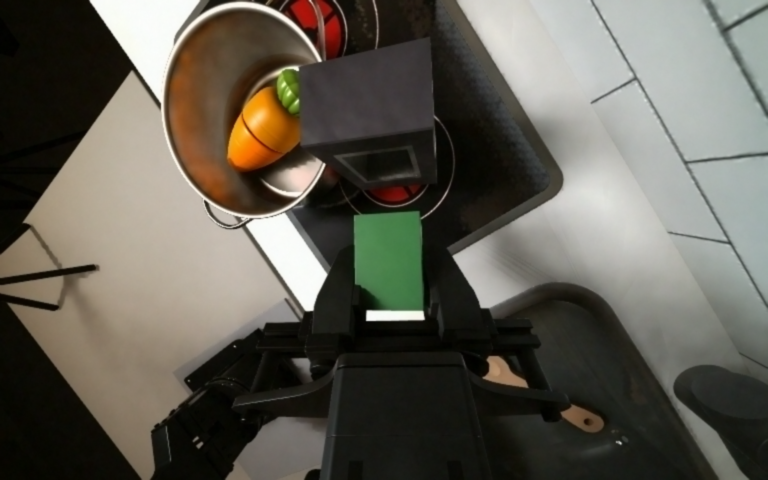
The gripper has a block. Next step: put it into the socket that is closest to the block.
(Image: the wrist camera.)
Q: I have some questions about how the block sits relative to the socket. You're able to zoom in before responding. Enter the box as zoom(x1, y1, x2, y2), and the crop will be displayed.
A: zoom(250, 120, 500, 370)
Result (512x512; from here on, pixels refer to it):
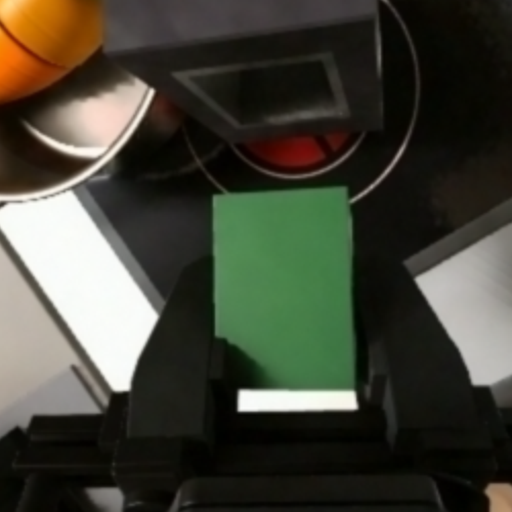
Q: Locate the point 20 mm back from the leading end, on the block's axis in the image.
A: [294, 295]
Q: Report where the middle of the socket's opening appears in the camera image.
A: [274, 98]
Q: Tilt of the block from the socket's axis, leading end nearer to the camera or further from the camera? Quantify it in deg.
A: 5° further
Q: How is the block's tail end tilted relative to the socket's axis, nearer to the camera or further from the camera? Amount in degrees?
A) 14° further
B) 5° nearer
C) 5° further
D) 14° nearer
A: B
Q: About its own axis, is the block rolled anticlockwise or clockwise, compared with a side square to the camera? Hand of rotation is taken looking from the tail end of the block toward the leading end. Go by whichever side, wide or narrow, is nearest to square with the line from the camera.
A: Anticlockwise
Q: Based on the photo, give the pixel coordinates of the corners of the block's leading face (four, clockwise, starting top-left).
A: [213, 194], [347, 185], [351, 217], [252, 222]
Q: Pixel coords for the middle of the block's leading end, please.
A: [291, 207]
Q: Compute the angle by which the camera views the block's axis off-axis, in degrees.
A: 79
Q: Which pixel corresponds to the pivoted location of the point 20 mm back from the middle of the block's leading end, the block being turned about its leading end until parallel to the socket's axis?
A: [294, 294]
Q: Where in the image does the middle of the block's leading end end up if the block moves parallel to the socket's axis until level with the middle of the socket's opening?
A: [287, 97]
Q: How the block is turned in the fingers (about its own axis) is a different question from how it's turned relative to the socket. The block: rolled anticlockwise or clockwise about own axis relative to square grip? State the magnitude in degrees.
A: 8° anticlockwise
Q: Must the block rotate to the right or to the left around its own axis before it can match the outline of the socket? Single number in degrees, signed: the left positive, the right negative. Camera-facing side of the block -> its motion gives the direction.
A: 3
